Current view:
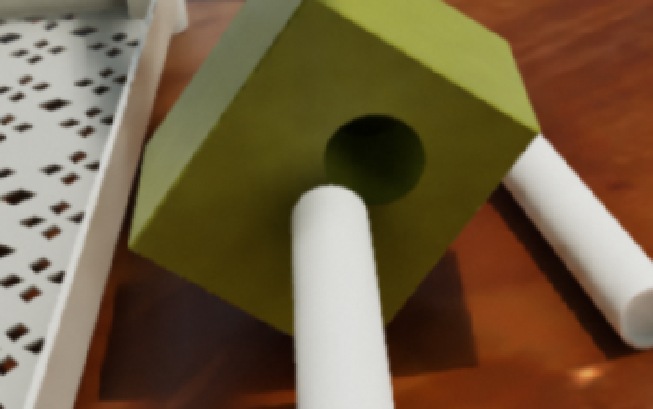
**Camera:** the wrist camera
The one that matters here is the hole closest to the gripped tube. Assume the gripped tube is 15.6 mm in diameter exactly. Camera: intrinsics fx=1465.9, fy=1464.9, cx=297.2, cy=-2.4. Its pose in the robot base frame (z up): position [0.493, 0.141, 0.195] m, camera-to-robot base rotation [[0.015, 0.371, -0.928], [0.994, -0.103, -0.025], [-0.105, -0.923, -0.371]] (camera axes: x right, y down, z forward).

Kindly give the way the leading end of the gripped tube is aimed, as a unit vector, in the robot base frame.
[-1.00, -0.01, -0.04]
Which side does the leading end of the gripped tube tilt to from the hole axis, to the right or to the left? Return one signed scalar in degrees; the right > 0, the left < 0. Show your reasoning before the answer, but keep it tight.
Leading end at [329, 219]
50 mm back along its center line: [341, 357]
If it were straight, that would be at [340, 368]
The difference has a component of 2.1 px to the right
At about 5.82 px/mm, that's 2.1 / 5.82 = 0.4 mm
Its rear end leans asin(0.4 / 50) = 0° that way
Final answer: 0
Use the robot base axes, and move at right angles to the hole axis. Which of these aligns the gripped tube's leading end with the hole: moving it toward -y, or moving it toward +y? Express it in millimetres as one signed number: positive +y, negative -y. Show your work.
Move to the right ≈ 10.3 mm, along [0.00, 1.00, 0.00]
Move further from the camera ≈ -8.9 mm, along [0.00, 0.00, -1.00]
y: 10.3 × 1.0 + -8.9 × 0.0 = 10.3 mm
Final answer: 10.3
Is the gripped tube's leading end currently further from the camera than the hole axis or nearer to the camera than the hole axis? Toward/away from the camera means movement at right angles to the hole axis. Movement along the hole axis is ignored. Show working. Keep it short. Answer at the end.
Leading end at [329, 219], hole at [374, 160]
Gap along the axis ≈ 6.7 mm
Pushed straight in, it lands at [328, 203]
Its miss has a component of 37.8 px further from the camera
Scale that way ≈ 4.26 px/mm
Offset = 37.8 / 4.26 = 8.9 mm
Final answer: further
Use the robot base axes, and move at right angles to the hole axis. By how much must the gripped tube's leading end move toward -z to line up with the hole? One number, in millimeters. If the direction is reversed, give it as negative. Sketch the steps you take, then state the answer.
Move to the right ≈ 10.3 mm, along [0.00, 1.00, 0.00]
Move further from the camera ≈ -8.9 mm, along [0.00, 0.00, -1.00]
z: 10.3 × 0.0 + -8.9 × -1.0 = 8.9 mm
Final answer: -8.9
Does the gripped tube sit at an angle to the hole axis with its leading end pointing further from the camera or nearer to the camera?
further
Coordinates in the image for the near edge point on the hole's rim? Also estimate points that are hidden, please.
[370, 114]
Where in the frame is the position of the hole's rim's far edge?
[378, 205]
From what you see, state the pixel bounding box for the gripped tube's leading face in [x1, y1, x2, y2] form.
[291, 185, 368, 253]
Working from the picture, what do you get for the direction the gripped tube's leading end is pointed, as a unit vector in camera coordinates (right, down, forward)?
[-0.02, -0.33, 0.94]
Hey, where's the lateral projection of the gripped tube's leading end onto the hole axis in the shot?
[376, 176]
